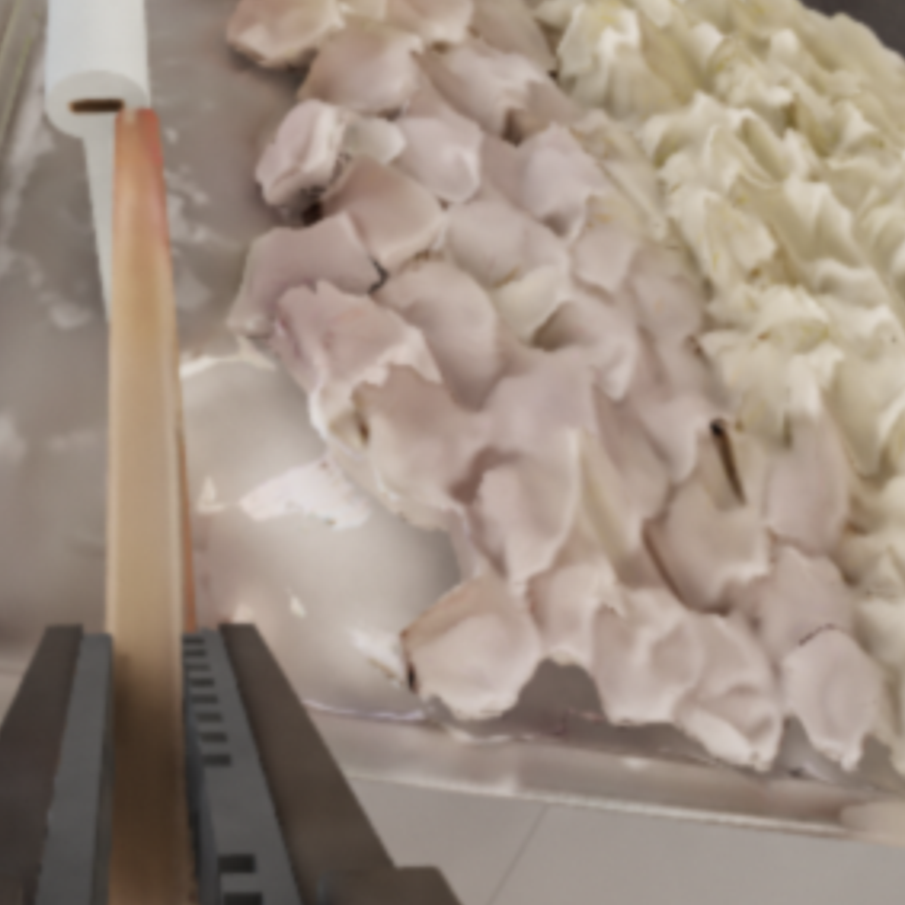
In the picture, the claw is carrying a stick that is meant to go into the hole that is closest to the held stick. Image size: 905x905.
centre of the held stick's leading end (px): [136, 112]
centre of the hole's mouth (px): [96, 106]
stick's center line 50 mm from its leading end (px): [143, 315]
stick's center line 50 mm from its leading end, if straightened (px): [145, 369]
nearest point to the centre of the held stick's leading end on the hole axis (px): [96, 113]
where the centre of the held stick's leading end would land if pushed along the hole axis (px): [136, 105]
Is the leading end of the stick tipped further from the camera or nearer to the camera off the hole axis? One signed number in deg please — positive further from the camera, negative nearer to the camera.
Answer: 13
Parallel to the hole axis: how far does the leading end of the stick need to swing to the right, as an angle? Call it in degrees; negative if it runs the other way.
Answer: 0
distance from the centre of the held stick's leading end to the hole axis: 6.3 mm
